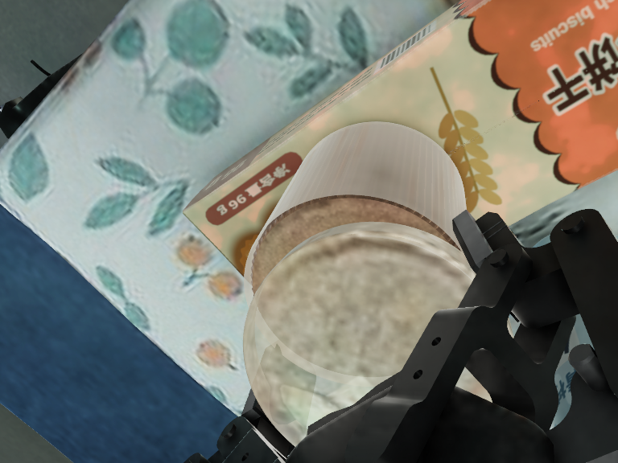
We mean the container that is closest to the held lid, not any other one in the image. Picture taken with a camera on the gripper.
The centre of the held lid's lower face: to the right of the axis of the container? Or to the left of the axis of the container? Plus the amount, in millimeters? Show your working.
Leading end at (376, 346), container at (356, 295)
Gap along the axis ≈ 16.6 mm
Pushed straight on, it lands at (381, 314)
Its miss has a component of 28.0 px to the right
Scale that way ≈ 2.98 px/mm
Offset = 28.0 / 2.98 = 9.4 mm
So: 9.4 mm right
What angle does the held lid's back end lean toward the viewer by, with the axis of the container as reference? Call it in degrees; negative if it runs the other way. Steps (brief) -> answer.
Leading end at (376, 346)
10 mm back along its center line: (372, 362)
If it were straight, that would be at (373, 369)
The difference has a component of 5.8 px toward the viewer
At about 2.5 px/mm, that's 5.8 / 2.5 = 2.3 mm
Its back end leans asin(2.3 / 10) = 13° that way, so its leading end points away from the viewer
So: 13
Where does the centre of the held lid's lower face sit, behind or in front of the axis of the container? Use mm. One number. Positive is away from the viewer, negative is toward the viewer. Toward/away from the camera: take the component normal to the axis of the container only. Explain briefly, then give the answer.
Leading end at (376, 346), container at (356, 295)
Gap along the axis ≈ 16.6 mm
Pushed straight on, it lands at (381, 314)
Its miss has a component of 13.3 px away from the viewer
Scale that way ≈ 2.36 px/mm
Offset = 13.3 / 2.36 = 5.6 mm
So: 5.6
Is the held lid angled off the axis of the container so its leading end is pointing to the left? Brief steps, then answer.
Leading end at (376, 346)
10 mm back along its center line: (372, 362)
If it were straight, that would be at (373, 369)
The difference has a component of 2.5 px to the left
At about 3.4 px/mm, that's 2.5 / 3.4 = 0.7 mm
Its back end leans asin(0.7 / 10) = 4° that way, so its leading end points to the right
So: No
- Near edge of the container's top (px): (372, 197)
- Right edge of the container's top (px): (468, 318)
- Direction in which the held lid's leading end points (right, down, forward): [0.25, -0.26, 0.93]
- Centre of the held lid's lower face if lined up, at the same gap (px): (349, 327)
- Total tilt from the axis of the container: 14°
